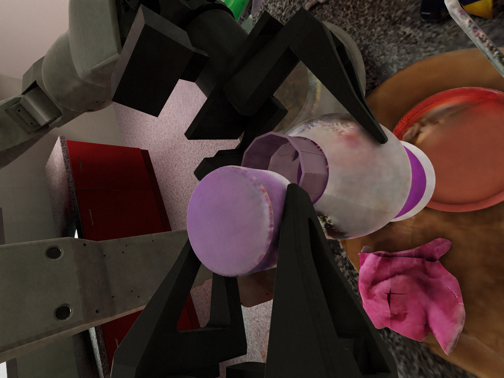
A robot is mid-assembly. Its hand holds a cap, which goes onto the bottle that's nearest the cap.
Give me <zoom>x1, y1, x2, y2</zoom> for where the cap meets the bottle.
<zoom>120, 70, 420, 370</zoom>
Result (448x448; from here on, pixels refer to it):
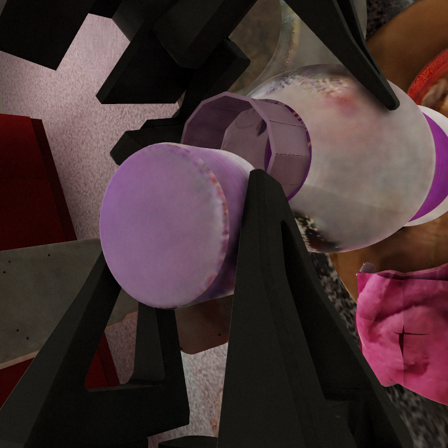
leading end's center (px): (208, 222)
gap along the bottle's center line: 10.3 mm
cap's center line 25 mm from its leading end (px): (162, 224)
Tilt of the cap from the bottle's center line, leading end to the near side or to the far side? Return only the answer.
far side
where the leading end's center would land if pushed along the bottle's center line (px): (226, 219)
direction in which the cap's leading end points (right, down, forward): [0.54, 0.06, 0.84]
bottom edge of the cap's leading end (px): (208, 296)
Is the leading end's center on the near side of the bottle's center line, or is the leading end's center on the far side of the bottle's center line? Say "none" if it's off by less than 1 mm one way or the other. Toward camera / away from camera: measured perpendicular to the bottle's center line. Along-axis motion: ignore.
none
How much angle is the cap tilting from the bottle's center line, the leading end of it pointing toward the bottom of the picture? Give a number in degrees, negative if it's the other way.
3.7
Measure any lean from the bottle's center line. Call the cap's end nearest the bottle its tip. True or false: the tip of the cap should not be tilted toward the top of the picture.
False
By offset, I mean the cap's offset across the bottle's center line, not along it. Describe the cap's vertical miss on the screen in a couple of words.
Too far down
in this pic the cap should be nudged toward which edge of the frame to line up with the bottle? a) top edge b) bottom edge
a
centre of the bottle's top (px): (222, 152)
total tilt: 8.9°
